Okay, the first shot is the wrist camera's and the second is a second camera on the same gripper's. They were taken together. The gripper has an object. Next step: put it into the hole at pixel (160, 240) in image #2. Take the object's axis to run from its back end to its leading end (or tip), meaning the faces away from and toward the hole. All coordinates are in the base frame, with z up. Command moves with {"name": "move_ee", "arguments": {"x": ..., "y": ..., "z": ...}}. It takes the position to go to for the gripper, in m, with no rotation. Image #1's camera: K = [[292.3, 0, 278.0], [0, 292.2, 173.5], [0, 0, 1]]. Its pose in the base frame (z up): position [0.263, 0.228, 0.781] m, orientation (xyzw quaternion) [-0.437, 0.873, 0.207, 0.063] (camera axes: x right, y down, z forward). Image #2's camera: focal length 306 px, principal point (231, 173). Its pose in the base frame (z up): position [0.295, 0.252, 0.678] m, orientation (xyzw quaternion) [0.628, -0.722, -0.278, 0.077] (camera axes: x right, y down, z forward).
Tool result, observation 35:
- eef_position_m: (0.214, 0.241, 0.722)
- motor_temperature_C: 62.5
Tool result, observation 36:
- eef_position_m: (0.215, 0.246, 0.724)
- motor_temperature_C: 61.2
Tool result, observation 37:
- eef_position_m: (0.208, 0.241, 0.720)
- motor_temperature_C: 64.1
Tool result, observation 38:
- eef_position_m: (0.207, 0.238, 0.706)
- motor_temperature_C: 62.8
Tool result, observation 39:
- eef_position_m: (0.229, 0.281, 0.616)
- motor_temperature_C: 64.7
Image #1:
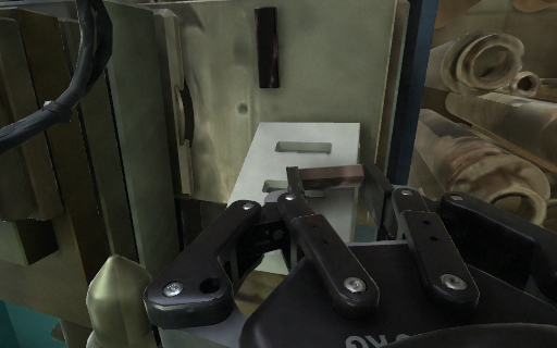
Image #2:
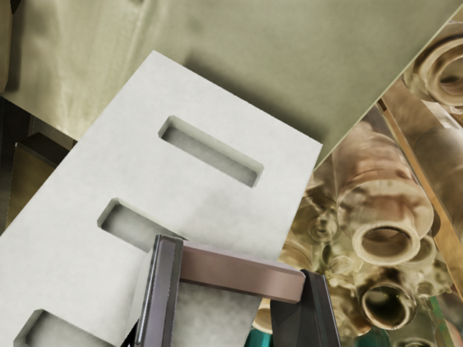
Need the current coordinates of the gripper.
(0.229, 0.281, 0.616)

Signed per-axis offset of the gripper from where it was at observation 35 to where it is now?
(0.015, 0.040, -0.106)

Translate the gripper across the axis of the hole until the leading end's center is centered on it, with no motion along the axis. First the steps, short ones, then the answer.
Now at (0.229, 0.281, 0.616)
Move by (0.013, 0.018, 0.002)
x: 0.229 + 0.013 = 0.242
y: 0.281 + 0.018 = 0.299
z: 0.616 + 0.002 = 0.618
Final answer: {"name": "move_ee", "arguments": {"x": 0.242, "y": 0.299, "z": 0.618}}
